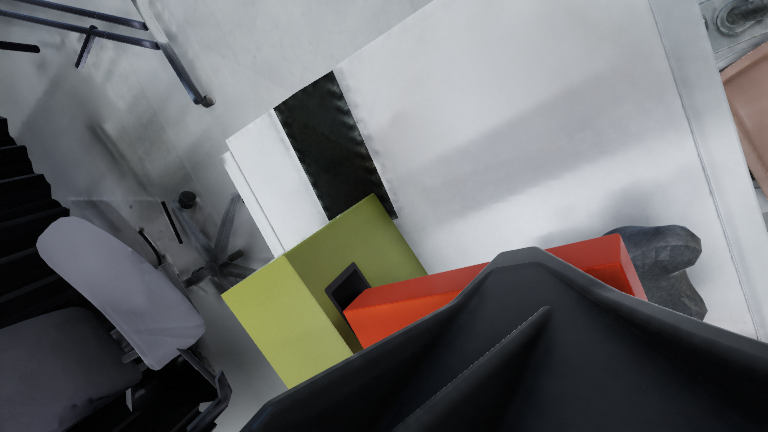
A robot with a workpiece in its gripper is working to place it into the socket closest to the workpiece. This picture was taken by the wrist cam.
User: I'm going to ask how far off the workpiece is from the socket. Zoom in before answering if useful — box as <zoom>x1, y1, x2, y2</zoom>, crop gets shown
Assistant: <zoom>250, 172, 510, 432</zoom>
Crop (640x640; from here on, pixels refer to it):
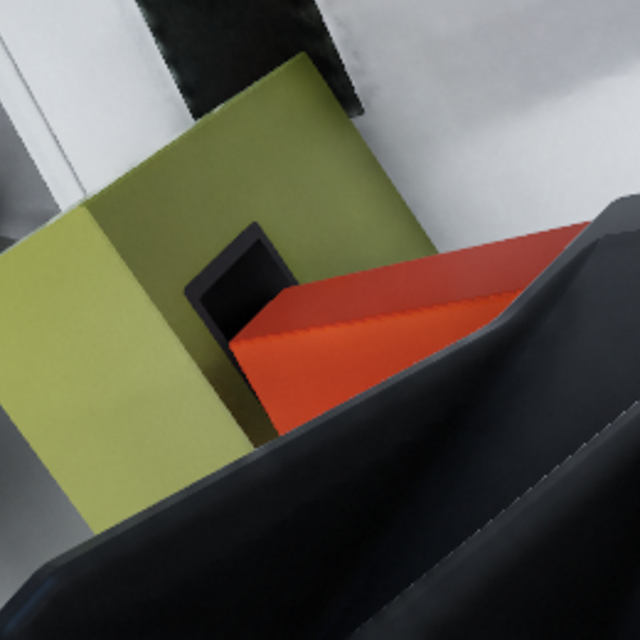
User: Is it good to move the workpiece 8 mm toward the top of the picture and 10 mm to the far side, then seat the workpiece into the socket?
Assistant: Not yet. Tilt the workpiece's rear end 9 degrees toward the top of the picture and 4 degrees to the far side, pivoting on its leading end. Then make that move, and slide it straight in.
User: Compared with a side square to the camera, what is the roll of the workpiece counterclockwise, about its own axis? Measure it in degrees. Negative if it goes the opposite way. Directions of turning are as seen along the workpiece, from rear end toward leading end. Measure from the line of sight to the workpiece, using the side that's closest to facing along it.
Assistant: 33
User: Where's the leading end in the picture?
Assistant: [295, 386]
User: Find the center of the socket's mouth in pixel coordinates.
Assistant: [282, 341]
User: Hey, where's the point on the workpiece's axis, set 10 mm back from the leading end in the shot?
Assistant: [341, 381]
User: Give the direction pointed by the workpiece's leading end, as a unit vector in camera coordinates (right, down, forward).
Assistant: [-0.73, 0.29, 0.62]
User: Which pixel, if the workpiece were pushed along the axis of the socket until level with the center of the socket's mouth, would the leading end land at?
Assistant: [259, 399]
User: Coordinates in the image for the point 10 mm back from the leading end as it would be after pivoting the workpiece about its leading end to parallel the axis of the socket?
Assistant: [341, 370]
